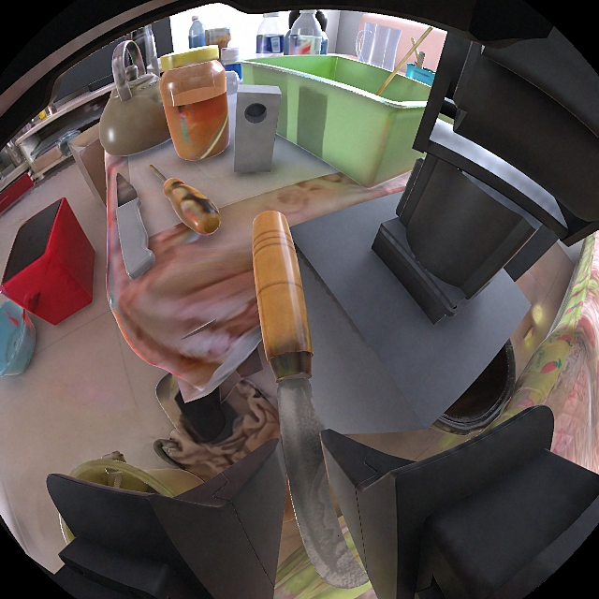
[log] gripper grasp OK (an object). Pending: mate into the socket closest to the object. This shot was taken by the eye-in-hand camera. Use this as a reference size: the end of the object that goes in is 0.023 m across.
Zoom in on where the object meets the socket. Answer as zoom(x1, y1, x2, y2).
zoom(110, 50, 450, 390)
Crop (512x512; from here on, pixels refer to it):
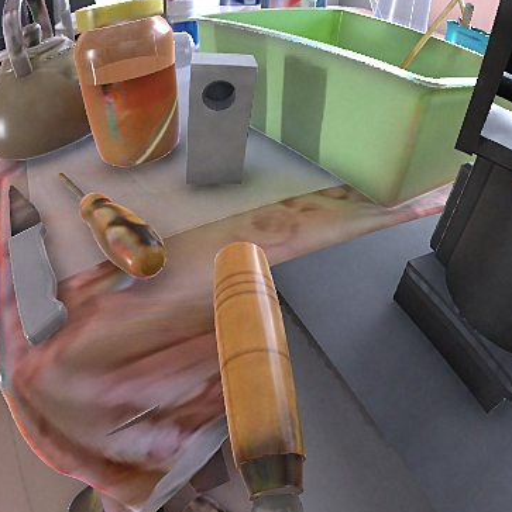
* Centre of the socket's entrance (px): [219, 95]
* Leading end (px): [240, 261]
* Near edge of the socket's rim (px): [217, 80]
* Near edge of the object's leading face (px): [237, 241]
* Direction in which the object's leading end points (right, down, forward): [-0.17, -0.85, 0.50]
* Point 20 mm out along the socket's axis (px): [220, 105]
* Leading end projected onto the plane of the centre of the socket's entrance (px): [222, 113]
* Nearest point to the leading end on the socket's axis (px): [235, 235]
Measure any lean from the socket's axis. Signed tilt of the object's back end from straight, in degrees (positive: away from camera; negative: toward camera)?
-2°
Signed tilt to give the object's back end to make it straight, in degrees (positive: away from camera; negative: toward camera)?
+2°
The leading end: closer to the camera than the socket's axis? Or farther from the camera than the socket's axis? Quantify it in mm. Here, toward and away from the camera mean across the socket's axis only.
Farther, 14.2 mm
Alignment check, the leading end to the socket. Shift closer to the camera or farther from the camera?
Closer
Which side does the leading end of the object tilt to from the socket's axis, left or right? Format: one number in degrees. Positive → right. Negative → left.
0
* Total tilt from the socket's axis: 2°
